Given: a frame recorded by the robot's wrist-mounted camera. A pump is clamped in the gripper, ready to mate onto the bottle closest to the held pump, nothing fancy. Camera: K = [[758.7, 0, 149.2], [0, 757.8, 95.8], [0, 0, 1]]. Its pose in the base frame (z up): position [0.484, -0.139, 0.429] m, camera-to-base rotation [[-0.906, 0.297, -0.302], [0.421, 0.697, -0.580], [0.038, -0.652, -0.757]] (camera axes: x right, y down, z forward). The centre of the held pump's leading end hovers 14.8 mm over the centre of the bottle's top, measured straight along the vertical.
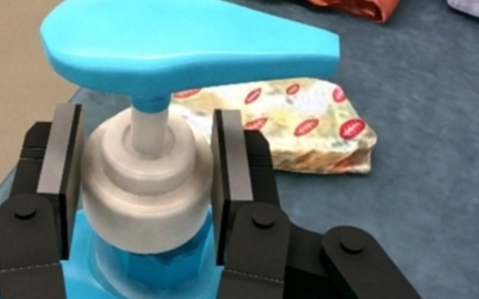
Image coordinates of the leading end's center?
(146, 197)
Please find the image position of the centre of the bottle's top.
(163, 219)
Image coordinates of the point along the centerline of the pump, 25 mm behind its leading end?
(148, 143)
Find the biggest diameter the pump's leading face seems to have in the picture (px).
127
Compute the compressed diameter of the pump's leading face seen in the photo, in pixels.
107
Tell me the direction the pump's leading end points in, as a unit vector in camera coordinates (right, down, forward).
[-0.03, 0.65, 0.76]
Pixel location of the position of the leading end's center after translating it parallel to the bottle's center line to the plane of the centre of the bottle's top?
(144, 224)
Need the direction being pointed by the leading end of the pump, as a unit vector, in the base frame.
[-0.01, 0.00, -1.00]
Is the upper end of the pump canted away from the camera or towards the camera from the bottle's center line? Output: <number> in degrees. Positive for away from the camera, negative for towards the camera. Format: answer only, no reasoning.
0
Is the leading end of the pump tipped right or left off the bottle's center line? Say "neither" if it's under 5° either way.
neither
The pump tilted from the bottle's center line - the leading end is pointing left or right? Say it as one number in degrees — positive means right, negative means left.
1
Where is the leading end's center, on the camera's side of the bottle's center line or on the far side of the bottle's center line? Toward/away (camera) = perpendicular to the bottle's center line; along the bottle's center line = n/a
Camera's side
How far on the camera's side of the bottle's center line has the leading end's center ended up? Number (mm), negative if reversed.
2.4
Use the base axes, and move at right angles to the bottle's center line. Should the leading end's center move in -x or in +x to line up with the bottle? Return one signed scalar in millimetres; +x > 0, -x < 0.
-5.9
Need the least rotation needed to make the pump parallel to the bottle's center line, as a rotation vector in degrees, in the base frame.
[0, -1, 0]
